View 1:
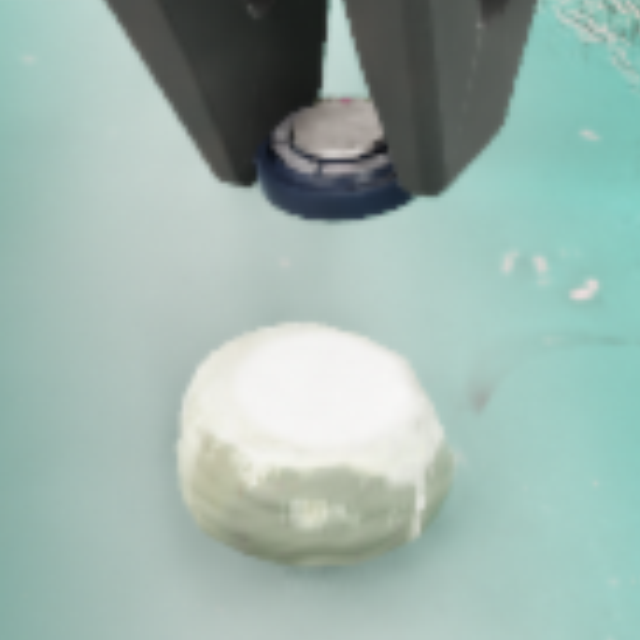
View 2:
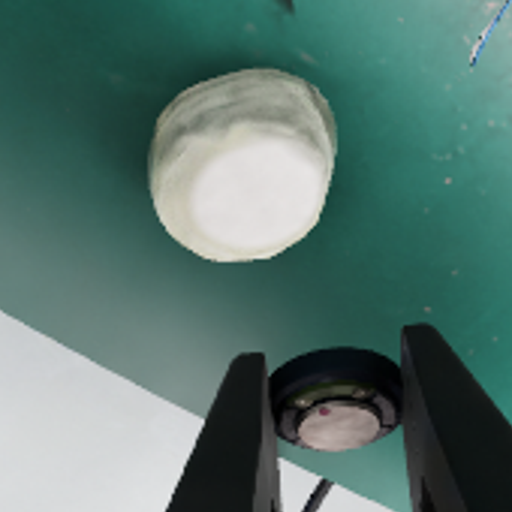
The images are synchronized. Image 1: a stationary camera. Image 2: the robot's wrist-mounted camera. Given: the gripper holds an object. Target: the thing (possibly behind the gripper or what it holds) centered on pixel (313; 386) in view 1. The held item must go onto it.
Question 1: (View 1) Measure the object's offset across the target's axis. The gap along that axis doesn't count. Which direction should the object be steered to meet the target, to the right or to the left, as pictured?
It should be steered to the left.

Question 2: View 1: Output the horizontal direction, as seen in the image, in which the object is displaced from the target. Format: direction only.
right

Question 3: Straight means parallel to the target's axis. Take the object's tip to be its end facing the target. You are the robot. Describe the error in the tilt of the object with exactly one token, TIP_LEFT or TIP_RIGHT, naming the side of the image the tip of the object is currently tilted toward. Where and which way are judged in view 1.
TIP_RIGHT

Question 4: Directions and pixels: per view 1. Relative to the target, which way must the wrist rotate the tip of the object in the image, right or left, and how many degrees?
Left, 9.2 degrees

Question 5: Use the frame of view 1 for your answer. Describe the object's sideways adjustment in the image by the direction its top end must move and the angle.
Right, 9.2°

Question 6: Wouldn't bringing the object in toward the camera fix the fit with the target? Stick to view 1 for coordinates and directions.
No

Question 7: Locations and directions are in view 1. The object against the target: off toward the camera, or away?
toward the camera

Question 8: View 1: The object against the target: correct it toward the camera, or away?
away
